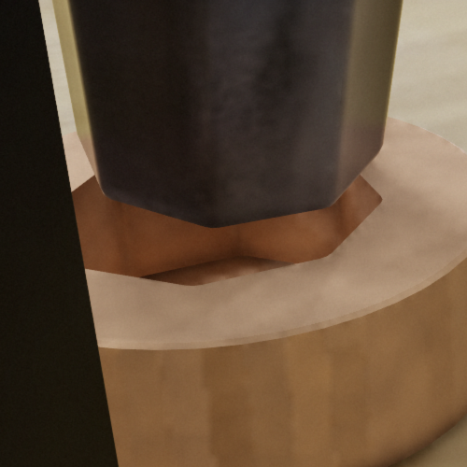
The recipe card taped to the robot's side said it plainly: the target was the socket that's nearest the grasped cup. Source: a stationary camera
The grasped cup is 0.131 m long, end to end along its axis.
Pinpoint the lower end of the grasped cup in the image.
(230, 145)
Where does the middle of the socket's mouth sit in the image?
(212, 206)
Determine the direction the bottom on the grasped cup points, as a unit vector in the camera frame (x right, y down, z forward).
[-0.01, 0.80, 0.60]
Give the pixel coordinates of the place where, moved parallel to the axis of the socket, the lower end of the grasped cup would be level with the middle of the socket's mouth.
(234, 193)
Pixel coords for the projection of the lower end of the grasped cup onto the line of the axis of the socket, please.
(207, 158)
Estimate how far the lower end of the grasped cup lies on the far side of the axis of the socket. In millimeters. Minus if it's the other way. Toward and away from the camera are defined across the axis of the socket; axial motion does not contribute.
4
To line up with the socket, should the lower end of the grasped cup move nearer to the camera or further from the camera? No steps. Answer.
nearer
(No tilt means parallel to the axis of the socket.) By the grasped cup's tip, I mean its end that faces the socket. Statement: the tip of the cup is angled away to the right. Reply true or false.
false
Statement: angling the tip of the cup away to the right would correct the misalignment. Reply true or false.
true
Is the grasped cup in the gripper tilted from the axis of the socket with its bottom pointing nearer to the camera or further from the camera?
further
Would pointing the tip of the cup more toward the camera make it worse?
No
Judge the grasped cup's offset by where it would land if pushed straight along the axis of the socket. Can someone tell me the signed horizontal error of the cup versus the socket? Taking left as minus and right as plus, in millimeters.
+4 mm
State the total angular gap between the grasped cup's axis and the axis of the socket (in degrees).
10
